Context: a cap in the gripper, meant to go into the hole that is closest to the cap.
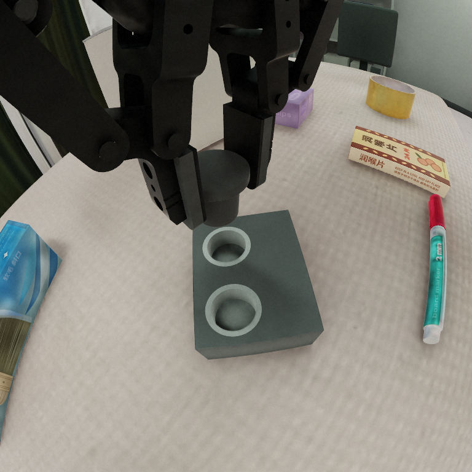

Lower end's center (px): [217, 212]
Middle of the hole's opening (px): [226, 245]
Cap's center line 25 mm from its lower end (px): [214, 172]
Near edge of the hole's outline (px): [229, 261]
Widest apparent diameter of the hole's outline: 39 px
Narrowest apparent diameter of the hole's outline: 31 px
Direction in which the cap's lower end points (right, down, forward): [0.00, 0.61, 0.79]
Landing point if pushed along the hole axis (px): [225, 248]
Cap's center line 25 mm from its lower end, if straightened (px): [208, 172]
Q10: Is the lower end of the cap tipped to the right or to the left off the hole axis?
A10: Left
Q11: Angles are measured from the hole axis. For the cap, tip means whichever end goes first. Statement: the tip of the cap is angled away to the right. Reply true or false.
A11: false
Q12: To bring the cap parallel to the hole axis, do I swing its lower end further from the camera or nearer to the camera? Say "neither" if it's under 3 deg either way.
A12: neither
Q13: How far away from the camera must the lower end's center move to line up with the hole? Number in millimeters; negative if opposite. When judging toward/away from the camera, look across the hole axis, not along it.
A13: 1.7
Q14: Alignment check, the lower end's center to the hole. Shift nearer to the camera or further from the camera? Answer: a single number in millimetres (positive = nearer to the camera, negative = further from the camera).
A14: -1.7
